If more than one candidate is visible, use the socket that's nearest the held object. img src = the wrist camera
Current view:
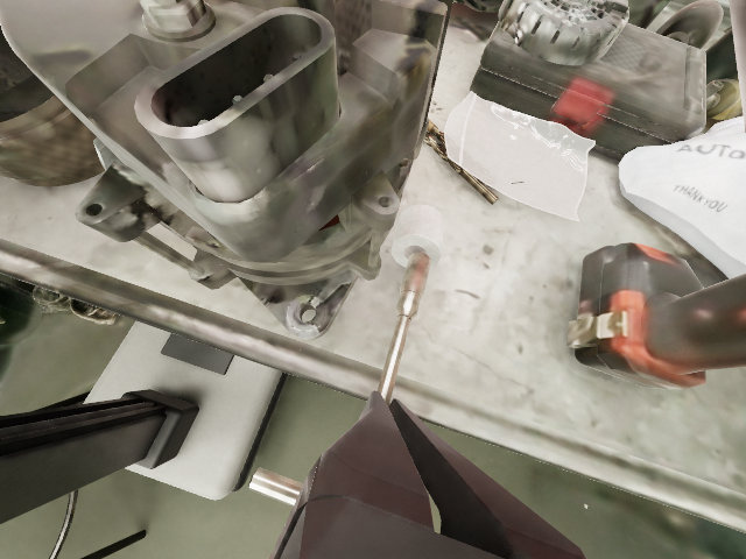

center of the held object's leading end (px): (420,259)
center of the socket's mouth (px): (415,253)
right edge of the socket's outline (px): (426,255)
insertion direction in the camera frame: [0.24, -0.78, 0.58]
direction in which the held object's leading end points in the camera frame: [0.30, -0.77, 0.56]
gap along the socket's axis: 6.7 mm
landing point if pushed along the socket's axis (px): (421,252)
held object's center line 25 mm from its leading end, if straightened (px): (414,289)
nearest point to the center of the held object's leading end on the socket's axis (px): (413,261)
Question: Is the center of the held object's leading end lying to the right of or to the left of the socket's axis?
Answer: right
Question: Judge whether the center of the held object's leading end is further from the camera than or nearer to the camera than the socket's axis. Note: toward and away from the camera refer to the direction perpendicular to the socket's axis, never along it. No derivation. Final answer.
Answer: nearer
